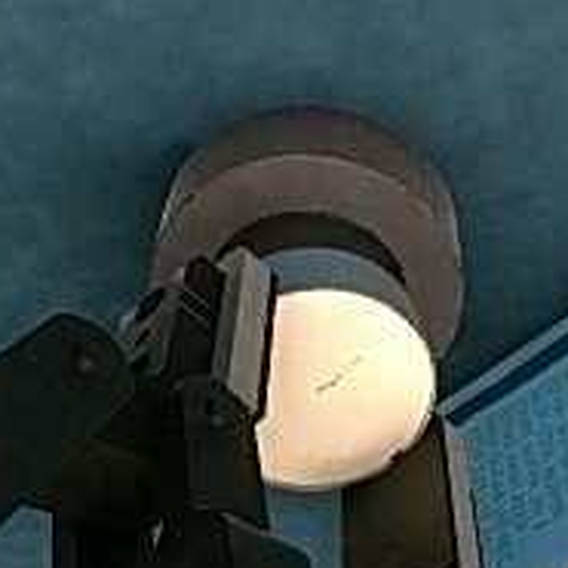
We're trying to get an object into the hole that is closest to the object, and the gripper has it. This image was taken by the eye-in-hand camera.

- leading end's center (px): (311, 348)
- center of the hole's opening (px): (307, 299)
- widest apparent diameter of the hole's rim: 201 px
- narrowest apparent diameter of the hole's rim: 166 px
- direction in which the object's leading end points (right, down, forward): [-0.16, -0.52, 0.84]
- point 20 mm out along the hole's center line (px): (302, 359)
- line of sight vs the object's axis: 30°
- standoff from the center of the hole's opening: 31.7 mm
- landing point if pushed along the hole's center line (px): (318, 250)
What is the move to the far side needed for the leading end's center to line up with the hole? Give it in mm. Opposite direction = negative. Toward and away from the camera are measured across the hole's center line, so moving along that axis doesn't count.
11.4
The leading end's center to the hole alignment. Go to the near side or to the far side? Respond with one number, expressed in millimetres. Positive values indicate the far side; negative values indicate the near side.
11.4
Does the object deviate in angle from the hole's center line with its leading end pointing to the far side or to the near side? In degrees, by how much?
far side, 8°
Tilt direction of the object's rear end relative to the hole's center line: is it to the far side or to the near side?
near side
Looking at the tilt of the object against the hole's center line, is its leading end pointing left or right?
left
